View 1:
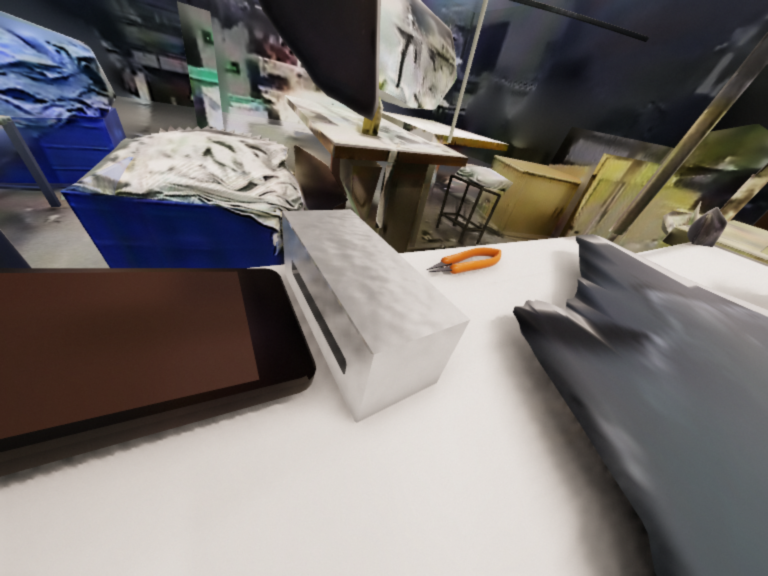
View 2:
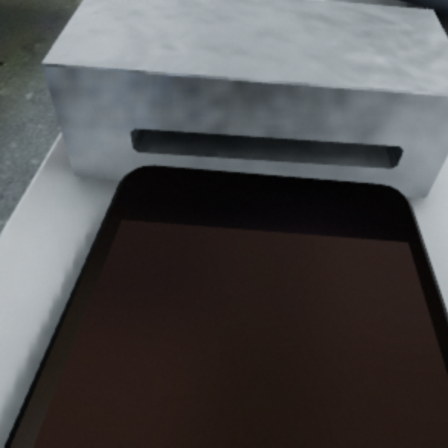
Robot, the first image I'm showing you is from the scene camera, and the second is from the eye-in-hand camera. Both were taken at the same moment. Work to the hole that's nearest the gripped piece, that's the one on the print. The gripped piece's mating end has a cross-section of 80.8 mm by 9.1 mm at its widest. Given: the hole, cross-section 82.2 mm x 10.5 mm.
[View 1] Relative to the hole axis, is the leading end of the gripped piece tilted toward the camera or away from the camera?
away
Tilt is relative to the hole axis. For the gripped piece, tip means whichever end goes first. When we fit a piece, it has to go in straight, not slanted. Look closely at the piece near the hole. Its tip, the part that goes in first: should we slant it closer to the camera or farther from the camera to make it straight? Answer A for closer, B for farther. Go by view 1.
A
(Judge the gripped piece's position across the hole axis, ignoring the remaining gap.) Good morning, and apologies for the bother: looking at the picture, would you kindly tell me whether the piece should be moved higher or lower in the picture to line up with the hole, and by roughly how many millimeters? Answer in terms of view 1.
Higher, by 3 mm
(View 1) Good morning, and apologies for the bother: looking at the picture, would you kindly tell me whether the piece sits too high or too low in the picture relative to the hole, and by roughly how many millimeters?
Too low, by 3 mm
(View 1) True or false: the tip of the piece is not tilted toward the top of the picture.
True
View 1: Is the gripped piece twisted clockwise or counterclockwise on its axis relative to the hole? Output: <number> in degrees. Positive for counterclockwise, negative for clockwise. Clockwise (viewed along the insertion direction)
0
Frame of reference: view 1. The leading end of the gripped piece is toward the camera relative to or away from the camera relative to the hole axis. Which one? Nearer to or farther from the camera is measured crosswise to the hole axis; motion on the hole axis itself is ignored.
away
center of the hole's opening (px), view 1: [313, 307]
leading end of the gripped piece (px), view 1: [294, 317]
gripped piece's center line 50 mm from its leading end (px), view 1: [166, 330]
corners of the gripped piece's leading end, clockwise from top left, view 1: [279, 270], [319, 368], [315, 382], [278, 282]
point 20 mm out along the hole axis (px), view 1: [272, 316]
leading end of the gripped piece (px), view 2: [267, 182]
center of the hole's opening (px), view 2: [268, 149]
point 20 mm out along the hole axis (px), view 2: [267, 204]
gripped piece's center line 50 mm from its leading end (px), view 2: [261, 358]
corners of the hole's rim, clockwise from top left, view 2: [129, 128], [405, 146], [396, 169], [133, 152]
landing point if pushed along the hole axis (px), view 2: [267, 157]
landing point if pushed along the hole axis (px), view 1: [313, 312]
